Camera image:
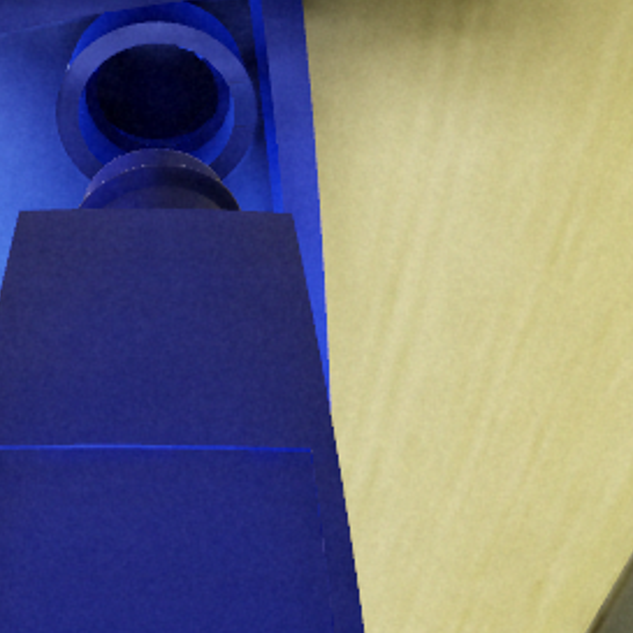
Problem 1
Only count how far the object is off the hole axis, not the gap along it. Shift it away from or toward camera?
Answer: Toward

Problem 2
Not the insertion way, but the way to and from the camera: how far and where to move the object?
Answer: 7.0 mm closer to the camera

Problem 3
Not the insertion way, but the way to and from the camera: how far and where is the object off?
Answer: 7.0 mm too far from the camera

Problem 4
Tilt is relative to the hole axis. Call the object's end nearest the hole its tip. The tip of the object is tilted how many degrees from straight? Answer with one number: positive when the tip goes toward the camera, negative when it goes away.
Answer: +7.7°
